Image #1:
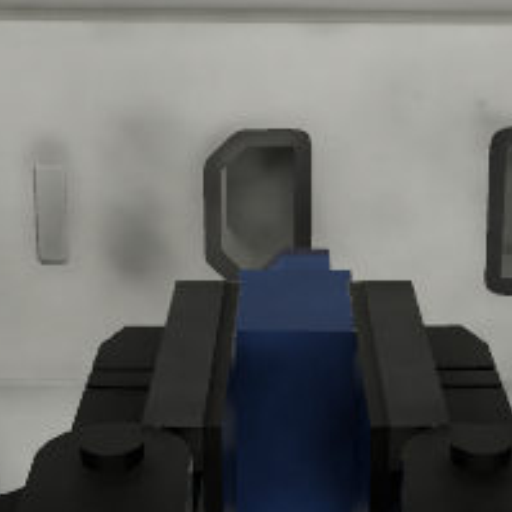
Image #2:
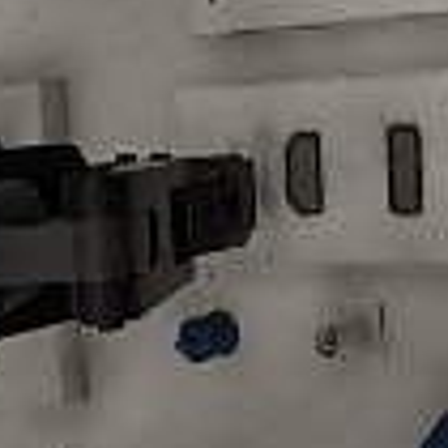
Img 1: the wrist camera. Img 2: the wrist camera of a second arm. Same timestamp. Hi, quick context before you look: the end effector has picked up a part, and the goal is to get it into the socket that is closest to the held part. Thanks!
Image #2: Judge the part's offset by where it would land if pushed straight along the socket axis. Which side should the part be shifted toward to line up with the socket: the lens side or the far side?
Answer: the far side
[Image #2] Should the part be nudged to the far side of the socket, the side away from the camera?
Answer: Yes
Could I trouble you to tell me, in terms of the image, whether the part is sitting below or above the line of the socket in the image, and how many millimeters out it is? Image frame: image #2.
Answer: Below, 3 mm
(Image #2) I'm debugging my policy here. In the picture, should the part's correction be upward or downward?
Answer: Upward
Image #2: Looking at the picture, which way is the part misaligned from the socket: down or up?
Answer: Down
